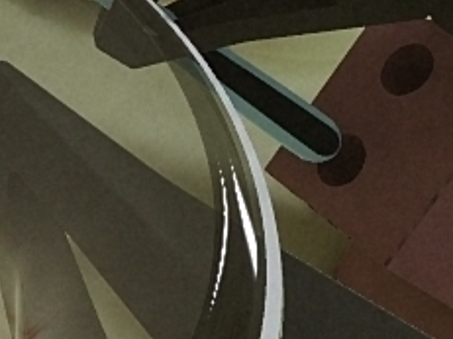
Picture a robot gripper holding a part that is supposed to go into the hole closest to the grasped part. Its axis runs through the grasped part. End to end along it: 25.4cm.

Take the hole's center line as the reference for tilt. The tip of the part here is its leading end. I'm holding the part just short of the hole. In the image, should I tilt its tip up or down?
Up
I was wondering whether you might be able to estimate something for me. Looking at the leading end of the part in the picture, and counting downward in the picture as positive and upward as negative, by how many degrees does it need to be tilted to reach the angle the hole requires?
-4°
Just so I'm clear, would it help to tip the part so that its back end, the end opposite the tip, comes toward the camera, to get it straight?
No
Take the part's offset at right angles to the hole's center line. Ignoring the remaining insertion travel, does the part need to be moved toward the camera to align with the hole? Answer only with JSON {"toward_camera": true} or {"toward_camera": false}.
{"toward_camera": false}
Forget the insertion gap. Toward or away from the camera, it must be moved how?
Away from the camera
